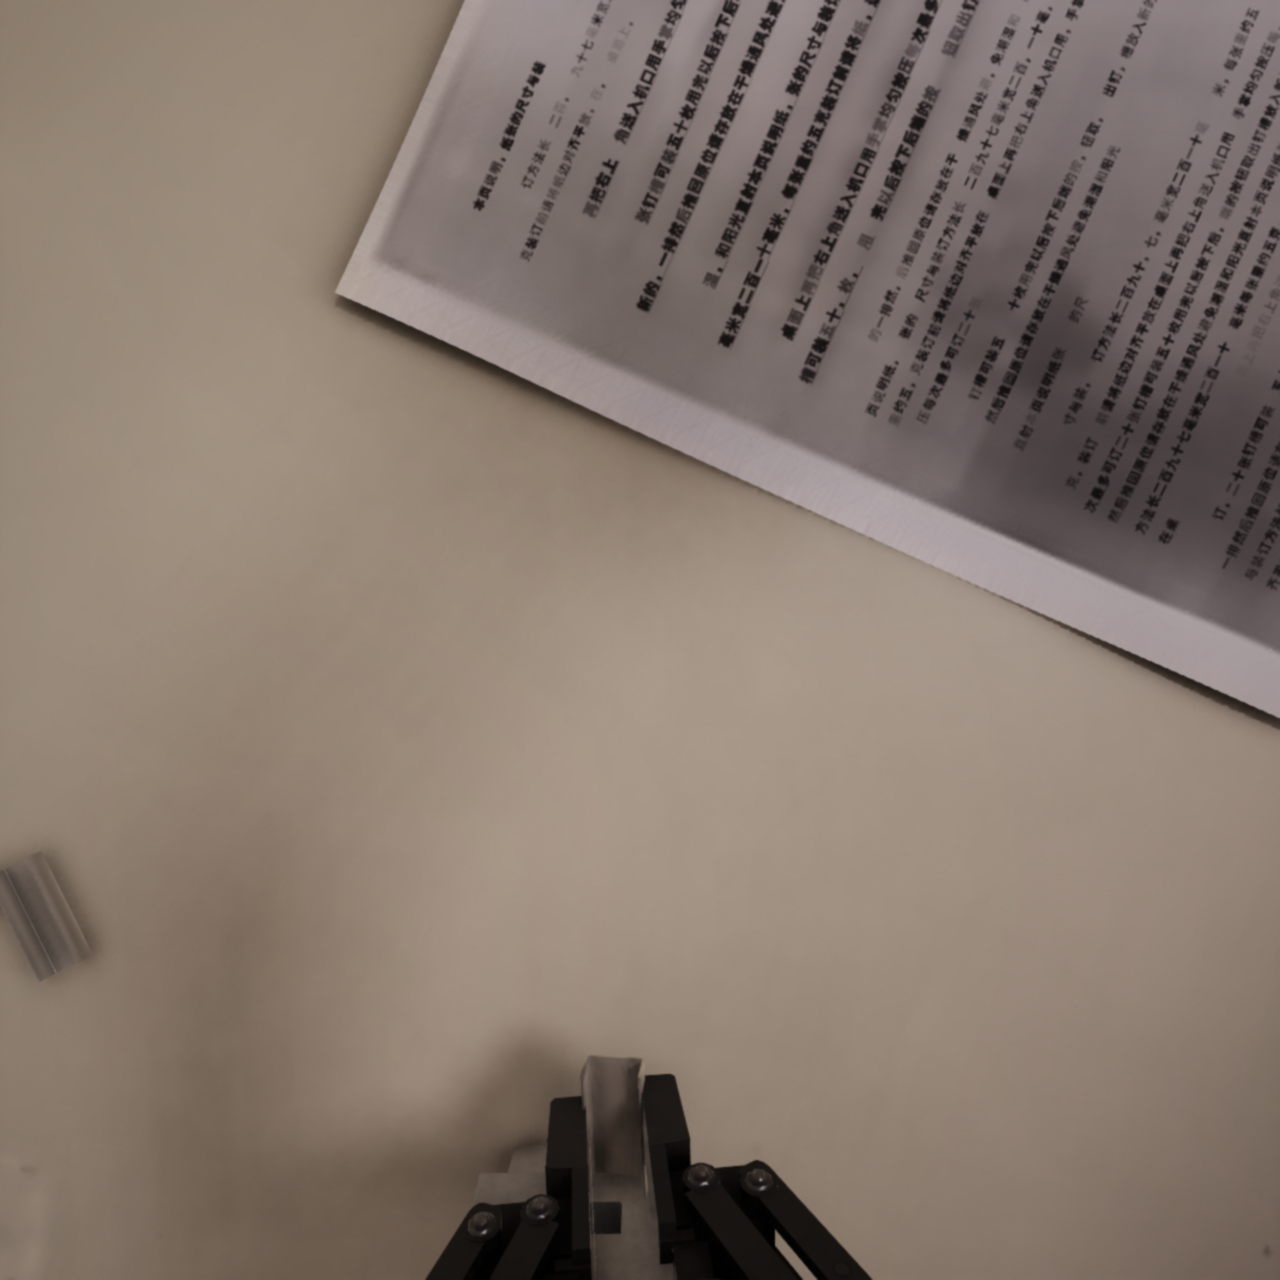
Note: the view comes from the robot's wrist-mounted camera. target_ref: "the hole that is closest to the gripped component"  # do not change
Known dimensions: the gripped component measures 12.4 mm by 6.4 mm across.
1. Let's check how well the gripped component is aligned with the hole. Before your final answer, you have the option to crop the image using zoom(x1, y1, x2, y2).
zoom(460, 1030, 700, 1270)
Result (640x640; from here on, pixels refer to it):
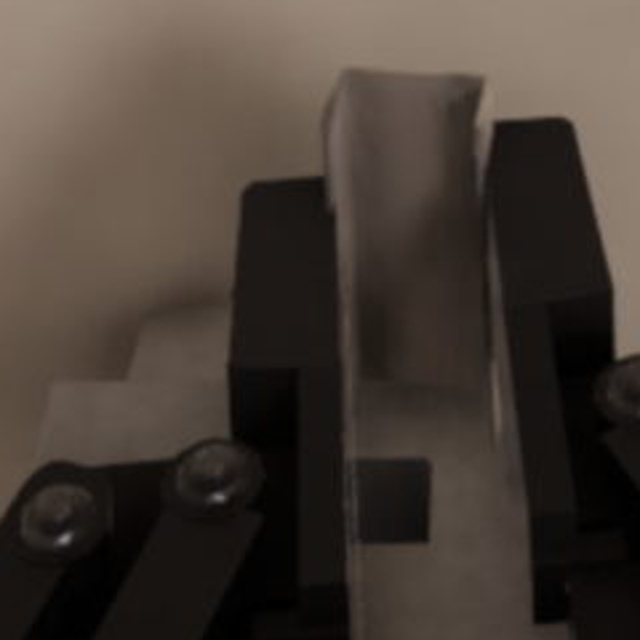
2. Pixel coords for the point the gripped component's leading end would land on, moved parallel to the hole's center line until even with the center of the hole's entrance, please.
(430, 489)
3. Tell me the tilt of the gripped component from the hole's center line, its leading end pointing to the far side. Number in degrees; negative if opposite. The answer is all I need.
-8
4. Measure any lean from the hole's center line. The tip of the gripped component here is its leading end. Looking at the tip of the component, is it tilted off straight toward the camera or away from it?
Toward
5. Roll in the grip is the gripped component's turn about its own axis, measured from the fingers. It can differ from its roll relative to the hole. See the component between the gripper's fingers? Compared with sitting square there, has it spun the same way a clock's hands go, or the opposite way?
It has spun the same way as a clock's hands, by 13°.
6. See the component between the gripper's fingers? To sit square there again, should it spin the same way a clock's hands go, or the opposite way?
It should spin the opposite way to a clock's hands, by 13°.
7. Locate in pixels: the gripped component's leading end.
(424, 411)
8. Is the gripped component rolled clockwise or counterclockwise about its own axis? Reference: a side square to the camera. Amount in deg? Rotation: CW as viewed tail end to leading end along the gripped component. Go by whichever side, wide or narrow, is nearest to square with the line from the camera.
12° clockwise
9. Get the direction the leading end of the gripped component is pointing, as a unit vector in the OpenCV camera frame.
[0.05, 0.99, 0.15]
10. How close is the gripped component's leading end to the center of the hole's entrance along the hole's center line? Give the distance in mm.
8 mm
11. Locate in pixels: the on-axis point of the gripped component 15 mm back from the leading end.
(415, 242)
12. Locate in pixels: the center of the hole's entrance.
(347, 501)
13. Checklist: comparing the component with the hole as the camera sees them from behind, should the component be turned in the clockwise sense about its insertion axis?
No
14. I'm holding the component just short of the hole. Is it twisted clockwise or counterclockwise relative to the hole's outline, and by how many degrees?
Clockwise, 7 degrees.
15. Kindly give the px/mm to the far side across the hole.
11.6
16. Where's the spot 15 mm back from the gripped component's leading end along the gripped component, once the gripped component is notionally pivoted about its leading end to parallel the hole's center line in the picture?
(415, 263)
